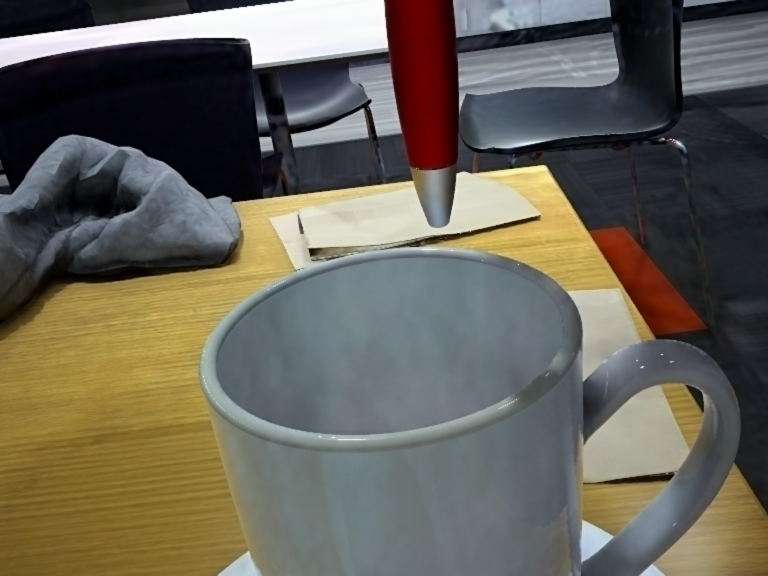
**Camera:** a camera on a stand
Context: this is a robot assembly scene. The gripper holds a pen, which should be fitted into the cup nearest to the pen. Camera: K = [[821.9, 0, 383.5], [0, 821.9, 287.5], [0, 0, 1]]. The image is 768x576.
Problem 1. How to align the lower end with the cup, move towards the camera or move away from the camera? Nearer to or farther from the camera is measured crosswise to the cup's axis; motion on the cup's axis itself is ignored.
away
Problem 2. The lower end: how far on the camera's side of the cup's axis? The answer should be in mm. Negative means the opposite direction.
+3.6
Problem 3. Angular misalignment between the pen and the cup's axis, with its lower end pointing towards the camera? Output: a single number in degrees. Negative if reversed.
-1
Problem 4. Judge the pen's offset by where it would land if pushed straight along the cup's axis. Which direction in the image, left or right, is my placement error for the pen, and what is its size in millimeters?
Right, 14.4 mm
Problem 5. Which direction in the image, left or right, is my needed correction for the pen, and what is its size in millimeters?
Left, 14.4 mm
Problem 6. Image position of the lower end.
(439, 225)
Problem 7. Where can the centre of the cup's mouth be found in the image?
(386, 326)
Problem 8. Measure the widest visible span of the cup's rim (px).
354
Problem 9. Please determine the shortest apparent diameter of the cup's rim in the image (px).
175
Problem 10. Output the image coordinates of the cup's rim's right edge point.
(561, 306)
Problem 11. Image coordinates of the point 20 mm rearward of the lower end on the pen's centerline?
(430, 136)
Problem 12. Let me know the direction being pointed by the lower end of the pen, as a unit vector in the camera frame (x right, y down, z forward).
[0.12, 0.88, 0.46]
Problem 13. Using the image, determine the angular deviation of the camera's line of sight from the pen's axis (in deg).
66
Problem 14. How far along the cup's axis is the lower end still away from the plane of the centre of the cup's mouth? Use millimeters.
25.8 mm
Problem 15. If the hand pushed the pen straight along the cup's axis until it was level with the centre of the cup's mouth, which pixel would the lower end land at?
(448, 326)
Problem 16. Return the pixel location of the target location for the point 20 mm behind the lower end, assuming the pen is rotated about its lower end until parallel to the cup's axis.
(430, 136)
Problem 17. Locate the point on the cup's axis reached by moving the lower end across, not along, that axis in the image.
(373, 226)
